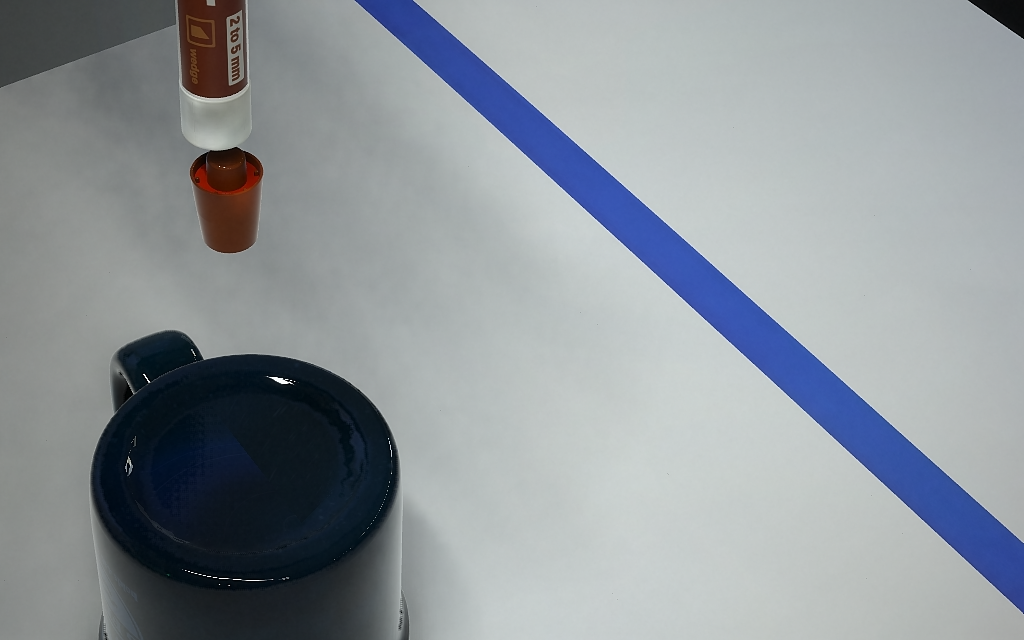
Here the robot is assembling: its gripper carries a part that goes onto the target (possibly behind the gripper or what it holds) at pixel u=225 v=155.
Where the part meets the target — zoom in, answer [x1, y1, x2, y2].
[120, 10, 340, 230]
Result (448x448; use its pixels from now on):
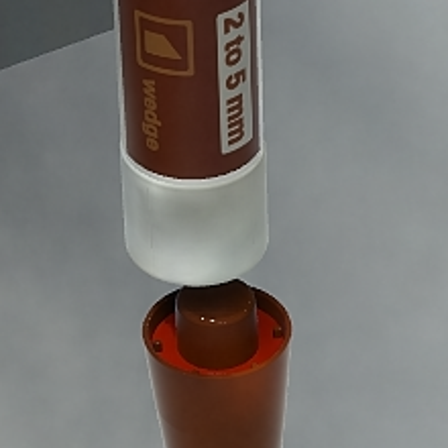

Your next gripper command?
Shift the part 1.9 mm right and 2.8 mm closer to the camera. Then guide it straight on.

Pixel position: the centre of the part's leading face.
(197, 241)

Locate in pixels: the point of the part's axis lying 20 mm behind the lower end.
(191, 115)

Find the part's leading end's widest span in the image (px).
142

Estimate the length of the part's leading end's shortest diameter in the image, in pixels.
90

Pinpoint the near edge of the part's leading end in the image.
(199, 287)

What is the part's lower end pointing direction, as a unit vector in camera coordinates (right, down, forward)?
[-0.08, 0.70, 0.71]

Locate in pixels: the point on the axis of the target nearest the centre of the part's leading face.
(212, 255)

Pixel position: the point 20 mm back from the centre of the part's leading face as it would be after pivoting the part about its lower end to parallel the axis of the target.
(189, 114)

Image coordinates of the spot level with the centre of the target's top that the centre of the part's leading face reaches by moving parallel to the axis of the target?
(199, 282)
